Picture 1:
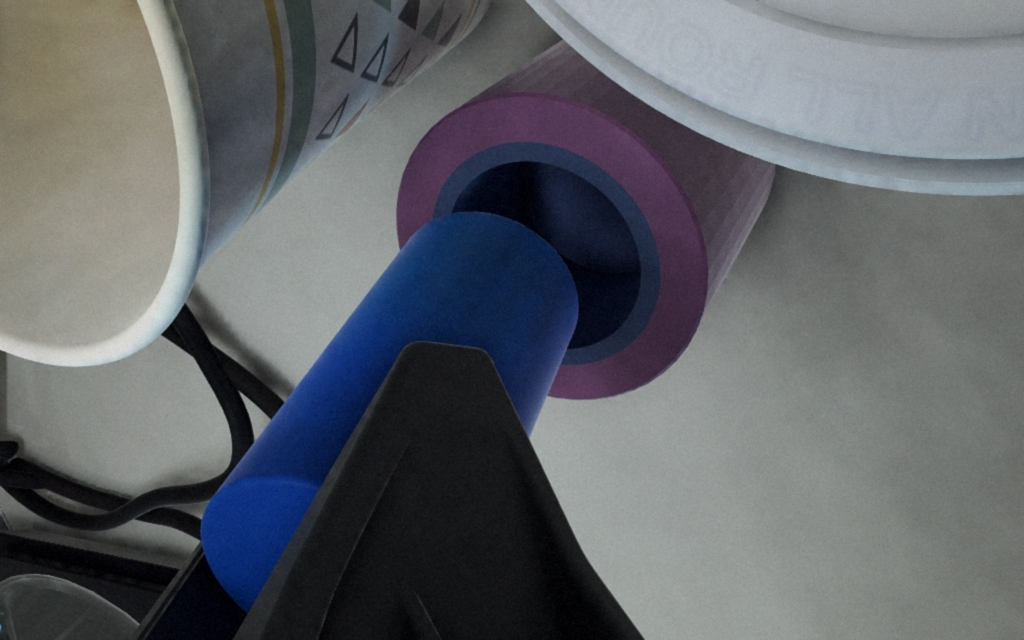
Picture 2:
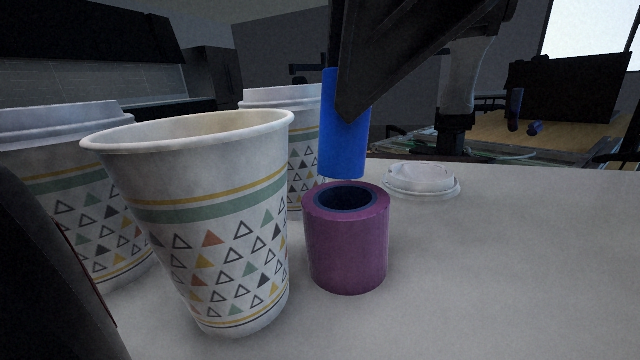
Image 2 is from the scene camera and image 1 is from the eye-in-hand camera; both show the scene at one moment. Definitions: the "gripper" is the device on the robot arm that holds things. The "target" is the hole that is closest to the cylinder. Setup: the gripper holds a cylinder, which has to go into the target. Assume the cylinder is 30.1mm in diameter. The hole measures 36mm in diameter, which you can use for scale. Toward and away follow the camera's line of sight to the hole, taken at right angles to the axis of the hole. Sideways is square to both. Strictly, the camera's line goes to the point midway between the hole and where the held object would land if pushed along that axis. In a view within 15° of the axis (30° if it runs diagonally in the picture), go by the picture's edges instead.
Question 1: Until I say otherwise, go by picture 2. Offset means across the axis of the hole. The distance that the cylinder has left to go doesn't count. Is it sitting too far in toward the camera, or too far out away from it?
Too far in toward the camera
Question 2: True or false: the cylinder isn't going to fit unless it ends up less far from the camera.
False
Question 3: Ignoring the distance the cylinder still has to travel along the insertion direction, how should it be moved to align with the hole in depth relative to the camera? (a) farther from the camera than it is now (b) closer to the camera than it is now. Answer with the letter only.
a
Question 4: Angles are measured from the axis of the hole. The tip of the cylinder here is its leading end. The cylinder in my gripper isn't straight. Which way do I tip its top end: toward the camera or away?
Toward the camera.
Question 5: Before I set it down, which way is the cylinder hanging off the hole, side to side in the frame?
Left
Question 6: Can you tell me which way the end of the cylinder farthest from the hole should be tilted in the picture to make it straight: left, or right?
Left
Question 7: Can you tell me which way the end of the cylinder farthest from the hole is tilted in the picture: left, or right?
Right
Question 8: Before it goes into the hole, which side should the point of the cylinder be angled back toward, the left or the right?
It should be angled back toward the right.
